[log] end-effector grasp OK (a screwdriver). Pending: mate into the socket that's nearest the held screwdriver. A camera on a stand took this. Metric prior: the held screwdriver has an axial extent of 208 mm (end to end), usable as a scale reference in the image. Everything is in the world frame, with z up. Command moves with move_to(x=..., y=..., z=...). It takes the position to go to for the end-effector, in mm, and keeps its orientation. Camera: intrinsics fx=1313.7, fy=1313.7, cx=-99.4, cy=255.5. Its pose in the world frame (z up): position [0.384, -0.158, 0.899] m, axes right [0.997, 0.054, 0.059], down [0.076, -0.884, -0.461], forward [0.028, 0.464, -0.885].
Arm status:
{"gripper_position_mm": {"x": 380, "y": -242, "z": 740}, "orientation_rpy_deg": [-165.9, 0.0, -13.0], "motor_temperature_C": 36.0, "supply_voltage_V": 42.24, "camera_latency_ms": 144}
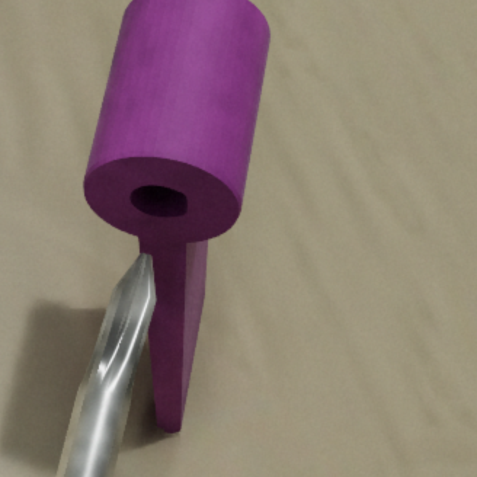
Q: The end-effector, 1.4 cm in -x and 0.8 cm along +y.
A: move_to(x=366, y=-234, z=740)
